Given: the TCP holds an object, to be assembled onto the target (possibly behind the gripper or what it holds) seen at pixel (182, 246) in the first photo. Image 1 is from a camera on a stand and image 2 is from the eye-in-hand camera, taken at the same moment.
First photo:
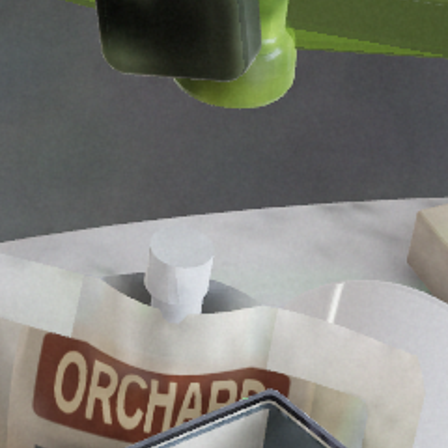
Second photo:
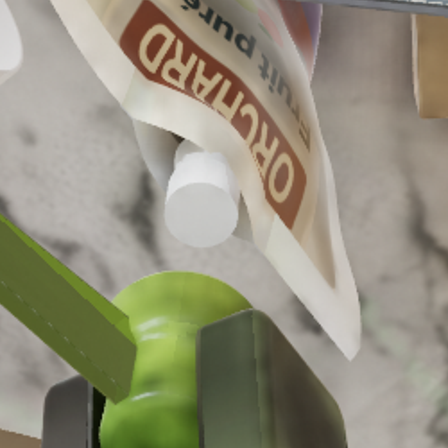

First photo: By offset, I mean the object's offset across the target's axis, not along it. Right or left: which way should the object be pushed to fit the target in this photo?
It should be pushed to the left.

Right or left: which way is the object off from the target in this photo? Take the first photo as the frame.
It's off to the right.

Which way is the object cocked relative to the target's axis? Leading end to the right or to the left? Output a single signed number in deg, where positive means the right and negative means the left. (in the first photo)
+1

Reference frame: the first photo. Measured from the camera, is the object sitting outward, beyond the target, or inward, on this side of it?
Inward

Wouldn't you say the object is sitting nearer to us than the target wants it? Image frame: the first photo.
Yes
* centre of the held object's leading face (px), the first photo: (229, 83)
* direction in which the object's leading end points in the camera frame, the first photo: [-0.09, 0.81, 0.57]
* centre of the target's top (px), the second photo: (200, 215)
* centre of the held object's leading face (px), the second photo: (185, 327)
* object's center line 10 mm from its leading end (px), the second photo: (176, 383)
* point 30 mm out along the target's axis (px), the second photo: (188, 338)
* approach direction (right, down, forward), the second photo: [-0.01, -0.49, 0.87]
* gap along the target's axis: 33.8 mm
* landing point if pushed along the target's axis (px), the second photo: (199, 189)
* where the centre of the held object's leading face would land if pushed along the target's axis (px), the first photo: (199, 260)
